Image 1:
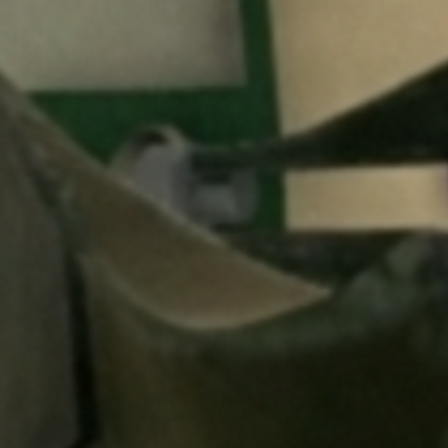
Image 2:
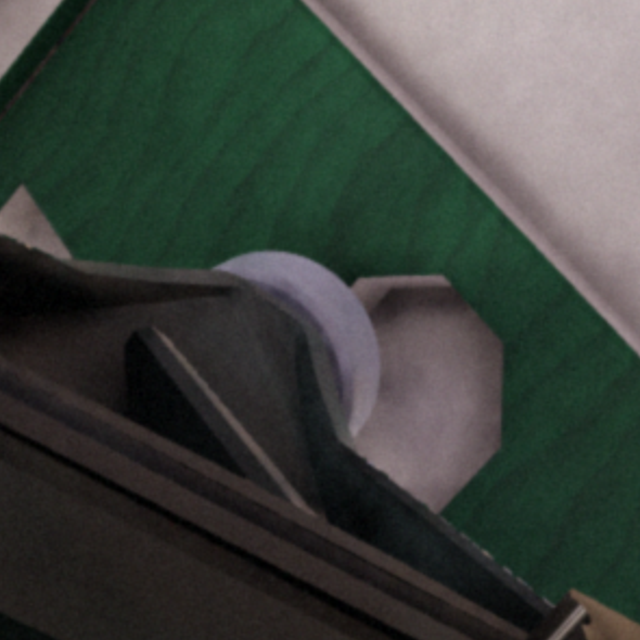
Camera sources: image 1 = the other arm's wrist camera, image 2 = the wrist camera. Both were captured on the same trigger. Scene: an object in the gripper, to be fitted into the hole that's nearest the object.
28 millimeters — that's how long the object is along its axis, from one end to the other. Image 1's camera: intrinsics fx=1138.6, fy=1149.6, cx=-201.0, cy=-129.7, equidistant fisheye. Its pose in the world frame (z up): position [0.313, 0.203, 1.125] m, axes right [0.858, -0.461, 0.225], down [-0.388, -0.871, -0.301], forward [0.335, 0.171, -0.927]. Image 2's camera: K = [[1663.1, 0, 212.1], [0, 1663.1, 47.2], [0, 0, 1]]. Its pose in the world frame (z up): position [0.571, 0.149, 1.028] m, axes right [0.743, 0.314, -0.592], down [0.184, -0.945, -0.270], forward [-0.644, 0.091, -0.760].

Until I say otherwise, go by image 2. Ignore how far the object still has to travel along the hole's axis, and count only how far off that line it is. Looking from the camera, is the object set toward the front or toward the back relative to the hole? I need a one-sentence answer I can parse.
It is set toward the back.
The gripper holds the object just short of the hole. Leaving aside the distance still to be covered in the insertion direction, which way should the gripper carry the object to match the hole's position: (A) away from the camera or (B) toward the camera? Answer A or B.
B
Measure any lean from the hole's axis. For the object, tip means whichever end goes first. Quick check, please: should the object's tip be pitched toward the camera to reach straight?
Yes
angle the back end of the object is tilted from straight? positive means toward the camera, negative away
+18°
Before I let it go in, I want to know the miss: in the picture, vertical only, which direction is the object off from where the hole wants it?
Up
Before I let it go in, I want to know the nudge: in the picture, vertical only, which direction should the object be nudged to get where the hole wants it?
Down
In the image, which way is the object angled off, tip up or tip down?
Tip up
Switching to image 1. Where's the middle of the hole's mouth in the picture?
(159, 179)
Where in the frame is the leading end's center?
(155, 194)
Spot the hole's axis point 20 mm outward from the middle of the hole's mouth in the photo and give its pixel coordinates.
(197, 174)
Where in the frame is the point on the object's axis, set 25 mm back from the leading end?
(235, 194)
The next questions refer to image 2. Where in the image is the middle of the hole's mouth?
(391, 392)
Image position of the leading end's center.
(279, 355)
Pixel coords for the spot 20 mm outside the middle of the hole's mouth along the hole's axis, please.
(301, 373)
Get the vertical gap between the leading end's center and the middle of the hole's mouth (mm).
11.6 mm
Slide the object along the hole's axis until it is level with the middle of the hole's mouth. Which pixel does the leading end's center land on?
(330, 367)
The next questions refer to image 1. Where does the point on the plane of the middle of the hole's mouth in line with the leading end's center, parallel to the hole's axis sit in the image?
(133, 196)
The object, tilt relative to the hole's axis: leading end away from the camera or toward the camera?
Toward
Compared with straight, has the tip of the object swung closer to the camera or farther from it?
closer
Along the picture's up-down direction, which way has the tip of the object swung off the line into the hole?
Upward
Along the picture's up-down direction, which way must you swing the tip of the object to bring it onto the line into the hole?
Downward
